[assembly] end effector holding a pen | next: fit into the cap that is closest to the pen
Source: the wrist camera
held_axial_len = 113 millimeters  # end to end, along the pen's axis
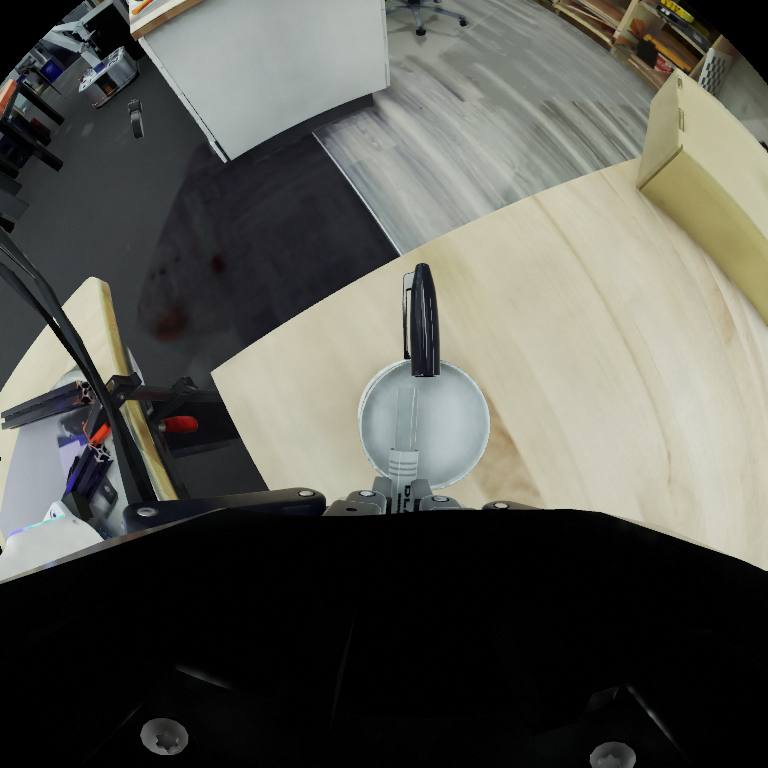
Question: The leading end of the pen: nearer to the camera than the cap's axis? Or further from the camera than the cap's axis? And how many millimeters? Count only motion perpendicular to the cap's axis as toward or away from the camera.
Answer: Unclear from this view: probably between 21.0 mm nearer and 4.0 mm further. A closer look or another angle would help.
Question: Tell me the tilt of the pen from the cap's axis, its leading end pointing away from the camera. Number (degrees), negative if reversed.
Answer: 1
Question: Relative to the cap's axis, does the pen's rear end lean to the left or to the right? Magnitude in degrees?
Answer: left, 4 degrees
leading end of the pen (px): [408, 388]
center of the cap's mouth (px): [425, 376]
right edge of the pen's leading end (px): [418, 388]
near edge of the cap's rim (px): [426, 375]
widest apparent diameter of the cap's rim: 24 px
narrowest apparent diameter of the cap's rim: 2 px
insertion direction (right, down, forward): [-0.01, -1.00, 0.05]
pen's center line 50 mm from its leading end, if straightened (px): [408, 501]
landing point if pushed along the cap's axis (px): [408, 376]
